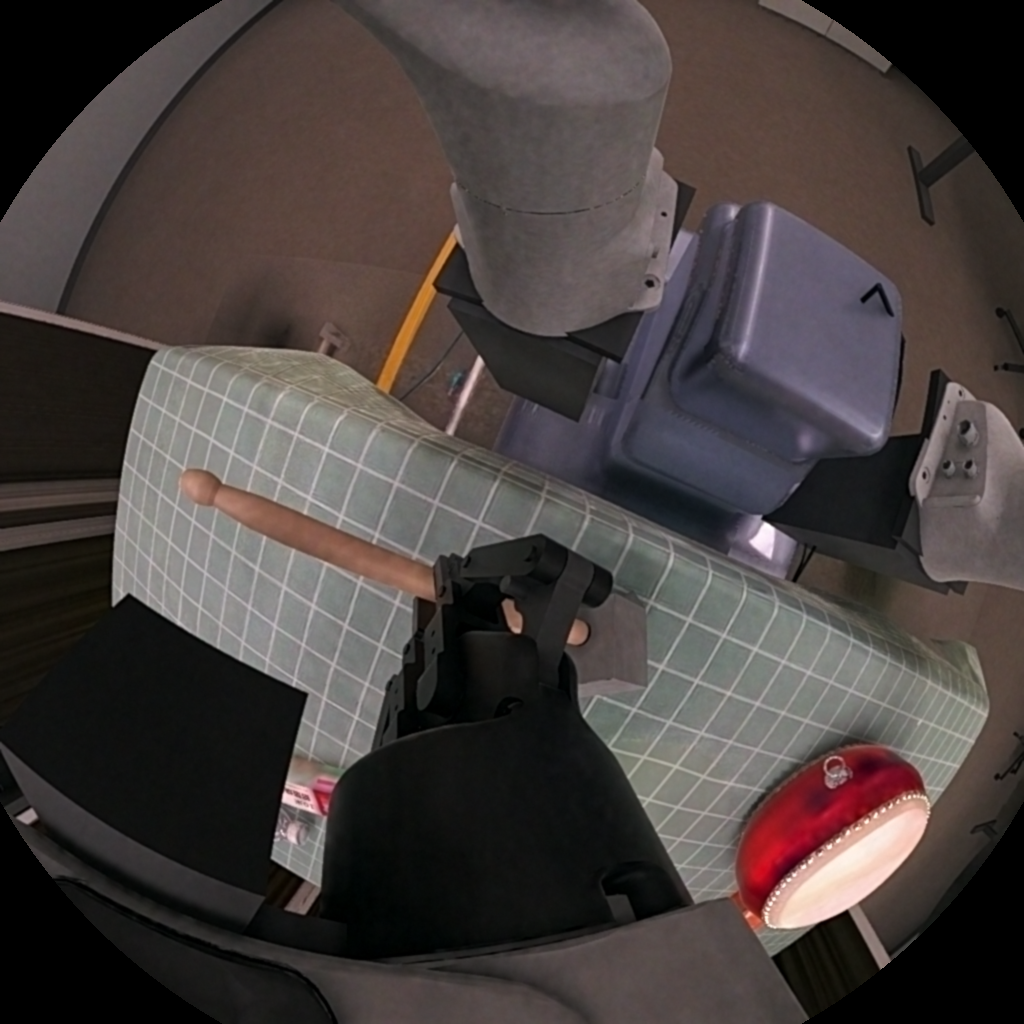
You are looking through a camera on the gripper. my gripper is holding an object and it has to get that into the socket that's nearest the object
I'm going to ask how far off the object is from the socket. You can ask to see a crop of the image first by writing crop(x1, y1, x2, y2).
crop(530, 590, 630, 690)
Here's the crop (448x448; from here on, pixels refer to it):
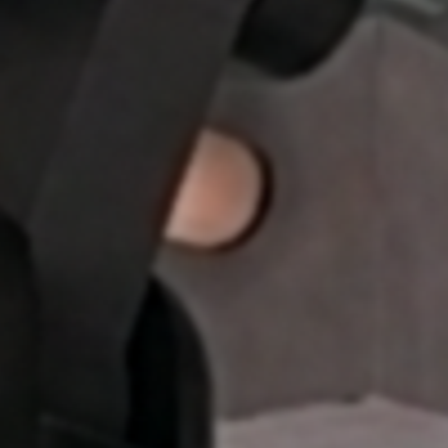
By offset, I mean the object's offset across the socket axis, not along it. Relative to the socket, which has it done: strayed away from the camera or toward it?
toward
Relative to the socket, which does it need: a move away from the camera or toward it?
away
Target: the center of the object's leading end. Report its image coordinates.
(228, 195)
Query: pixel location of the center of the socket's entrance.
(229, 195)
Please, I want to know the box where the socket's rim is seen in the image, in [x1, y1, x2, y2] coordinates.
[186, 140, 274, 251]
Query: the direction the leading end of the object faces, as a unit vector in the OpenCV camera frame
[0.76, 0.39, 0.52]
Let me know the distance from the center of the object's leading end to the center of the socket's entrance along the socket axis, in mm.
2.1 mm
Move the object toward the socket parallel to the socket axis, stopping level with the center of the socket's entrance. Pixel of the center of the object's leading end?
(237, 199)
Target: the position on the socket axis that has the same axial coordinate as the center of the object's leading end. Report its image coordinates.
(220, 192)
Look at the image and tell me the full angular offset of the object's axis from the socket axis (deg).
3.7°
